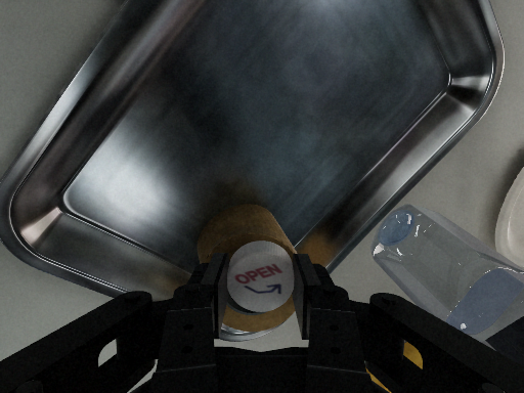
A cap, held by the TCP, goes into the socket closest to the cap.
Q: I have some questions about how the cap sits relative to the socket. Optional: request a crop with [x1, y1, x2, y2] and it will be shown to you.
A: [140, 160, 320, 340]
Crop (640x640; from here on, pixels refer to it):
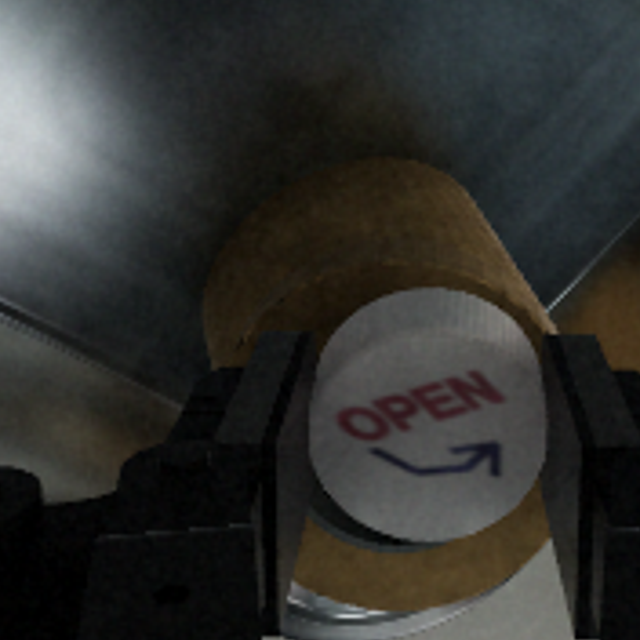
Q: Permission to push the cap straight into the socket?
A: No. Tilt the cap's rear end 5° to the near side, pivoting on its leading end. Shift the cap 4.3 mm left and 13.3 mm to the far side. Then guide it straight in.
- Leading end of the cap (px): [428, 392]
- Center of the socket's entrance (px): [397, 442]
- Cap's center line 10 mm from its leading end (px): [427, 428]
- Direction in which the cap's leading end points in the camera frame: [0.01, -0.25, 0.97]
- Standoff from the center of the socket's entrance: 12.8 mm
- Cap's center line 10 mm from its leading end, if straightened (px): [428, 422]
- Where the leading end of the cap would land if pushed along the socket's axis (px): [427, 359]
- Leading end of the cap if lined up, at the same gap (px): [396, 481]
